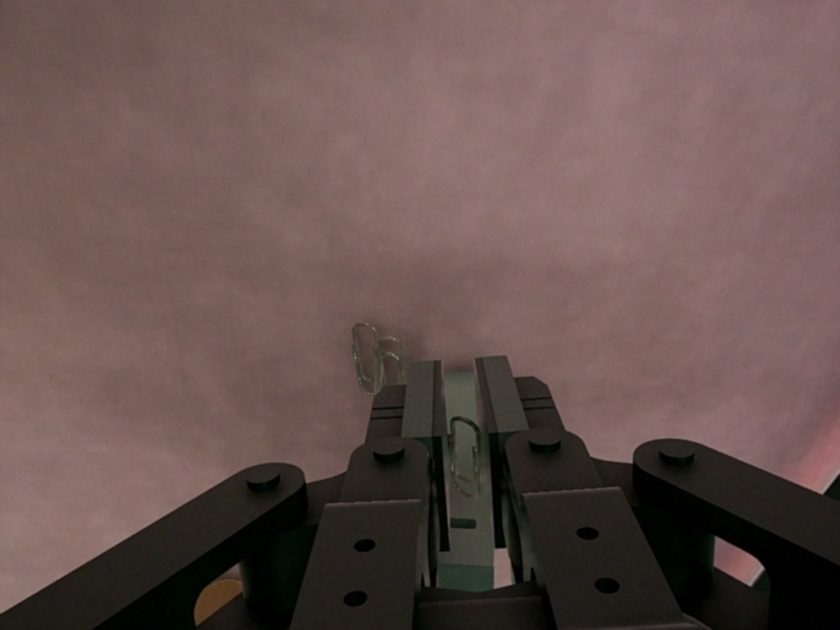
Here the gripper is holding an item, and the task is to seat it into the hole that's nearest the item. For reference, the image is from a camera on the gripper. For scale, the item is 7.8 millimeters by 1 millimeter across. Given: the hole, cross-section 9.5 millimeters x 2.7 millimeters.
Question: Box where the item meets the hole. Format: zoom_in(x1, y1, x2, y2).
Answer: zoom_in(370, 380, 560, 570)
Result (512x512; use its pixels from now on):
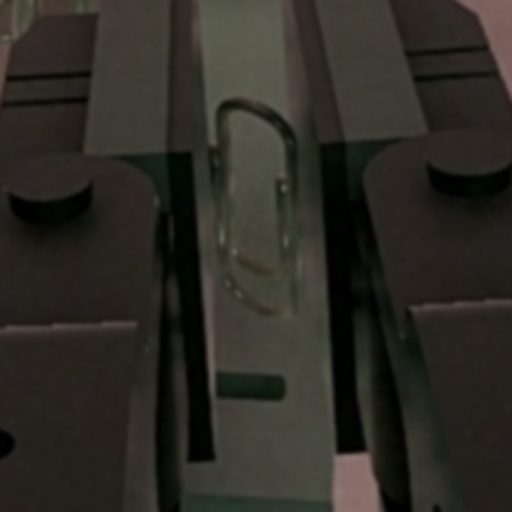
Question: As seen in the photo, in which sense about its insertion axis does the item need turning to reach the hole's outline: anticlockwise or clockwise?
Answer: anticlockwise
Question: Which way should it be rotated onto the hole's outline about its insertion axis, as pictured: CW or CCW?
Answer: CCW
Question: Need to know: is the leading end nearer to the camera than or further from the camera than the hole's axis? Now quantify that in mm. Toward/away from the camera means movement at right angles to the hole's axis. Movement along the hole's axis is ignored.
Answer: Further, 0.3 mm
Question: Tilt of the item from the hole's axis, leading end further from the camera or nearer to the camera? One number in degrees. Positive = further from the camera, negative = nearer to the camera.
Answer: 3
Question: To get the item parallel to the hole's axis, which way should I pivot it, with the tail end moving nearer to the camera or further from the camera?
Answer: Further
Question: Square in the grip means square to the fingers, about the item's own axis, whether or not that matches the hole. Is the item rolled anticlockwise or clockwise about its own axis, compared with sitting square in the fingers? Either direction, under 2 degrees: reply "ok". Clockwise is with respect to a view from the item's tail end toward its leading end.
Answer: Clockwise
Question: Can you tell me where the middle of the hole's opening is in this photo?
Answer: (232, 385)
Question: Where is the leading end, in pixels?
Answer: (260, 311)
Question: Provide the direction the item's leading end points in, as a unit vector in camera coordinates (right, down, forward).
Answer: [0.07, 0.71, 0.70]
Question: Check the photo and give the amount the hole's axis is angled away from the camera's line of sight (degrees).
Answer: 33 degrees
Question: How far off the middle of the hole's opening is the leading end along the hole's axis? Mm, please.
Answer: 10.4 mm
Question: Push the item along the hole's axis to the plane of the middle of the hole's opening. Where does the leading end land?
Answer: (262, 381)
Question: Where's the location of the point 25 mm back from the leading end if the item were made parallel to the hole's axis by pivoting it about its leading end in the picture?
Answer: (256, 114)
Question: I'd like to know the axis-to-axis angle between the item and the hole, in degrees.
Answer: 3 degrees
